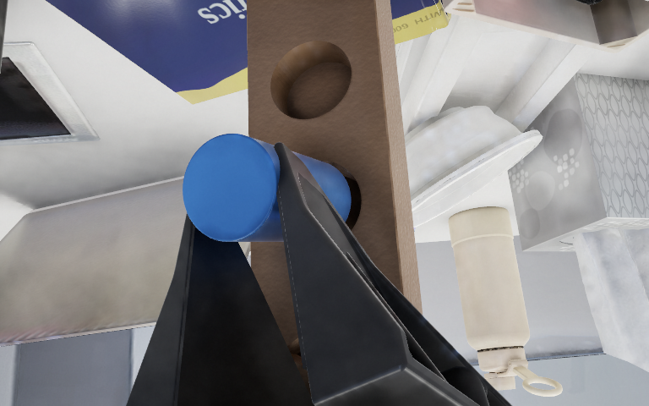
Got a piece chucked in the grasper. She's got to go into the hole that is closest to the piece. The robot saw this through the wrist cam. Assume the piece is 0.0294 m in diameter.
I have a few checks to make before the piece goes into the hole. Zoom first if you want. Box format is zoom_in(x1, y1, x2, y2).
zoom_in(190, 30, 420, 260)
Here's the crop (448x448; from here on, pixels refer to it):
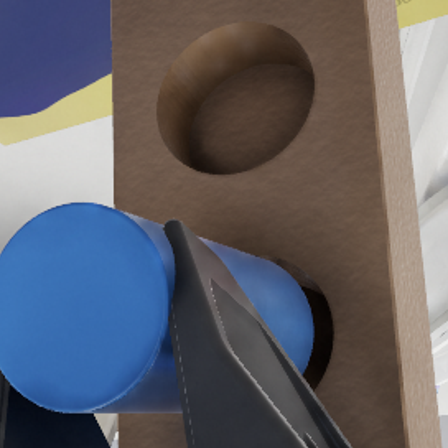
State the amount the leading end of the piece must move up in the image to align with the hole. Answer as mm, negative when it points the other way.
-0.3
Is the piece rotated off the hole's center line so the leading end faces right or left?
Right
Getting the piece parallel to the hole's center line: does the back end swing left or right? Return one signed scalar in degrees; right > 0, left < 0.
4
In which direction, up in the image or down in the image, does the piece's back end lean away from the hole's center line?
Down
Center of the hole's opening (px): [246, 340]
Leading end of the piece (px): [240, 334]
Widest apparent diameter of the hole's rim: 180 px
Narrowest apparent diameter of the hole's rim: 162 px
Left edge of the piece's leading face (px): [169, 341]
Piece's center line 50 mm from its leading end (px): [107, 312]
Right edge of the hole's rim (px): [333, 331]
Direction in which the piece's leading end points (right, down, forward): [0.37, 0.06, 0.93]
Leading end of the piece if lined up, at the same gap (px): [240, 335]
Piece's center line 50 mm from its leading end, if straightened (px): [125, 240]
